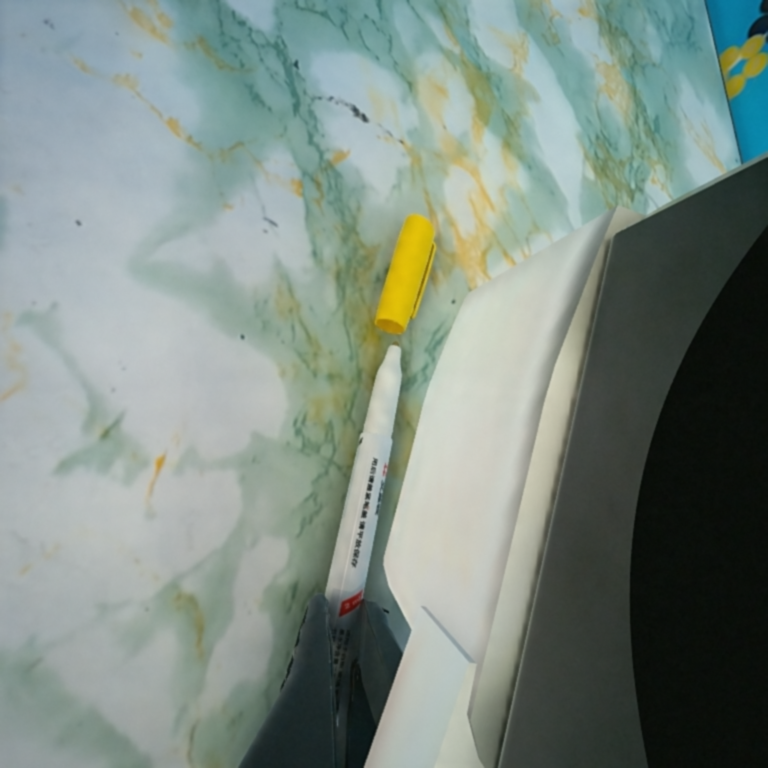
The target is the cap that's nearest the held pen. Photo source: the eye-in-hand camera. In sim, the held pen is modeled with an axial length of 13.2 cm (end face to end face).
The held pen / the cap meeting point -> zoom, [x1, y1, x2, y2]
[370, 290, 500, 420]
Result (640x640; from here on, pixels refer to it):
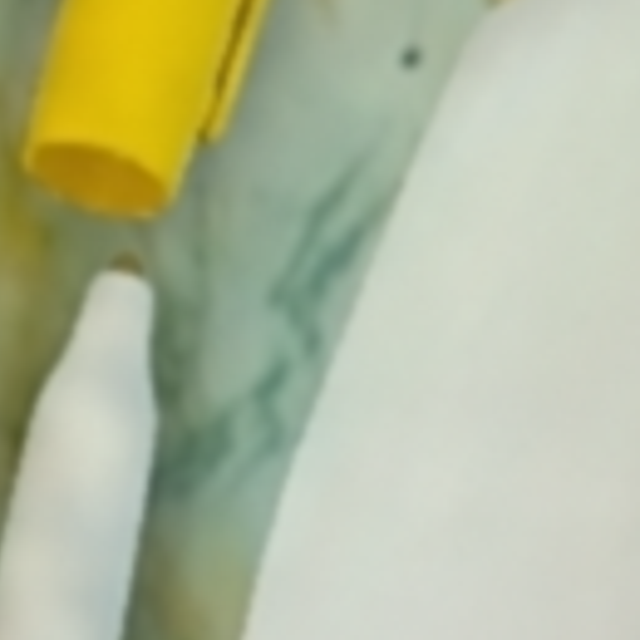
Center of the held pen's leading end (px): [129, 252]
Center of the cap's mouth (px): [97, 180]
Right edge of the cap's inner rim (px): [163, 200]
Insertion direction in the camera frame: [0.27, -0.91, 0.31]
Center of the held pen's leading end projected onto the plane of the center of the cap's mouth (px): [147, 192]

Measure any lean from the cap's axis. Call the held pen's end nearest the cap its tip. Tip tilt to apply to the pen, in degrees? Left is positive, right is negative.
-4.3°

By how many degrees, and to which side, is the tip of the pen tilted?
4.3° to the left

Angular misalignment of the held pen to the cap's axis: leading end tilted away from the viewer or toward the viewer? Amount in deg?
0.6° away
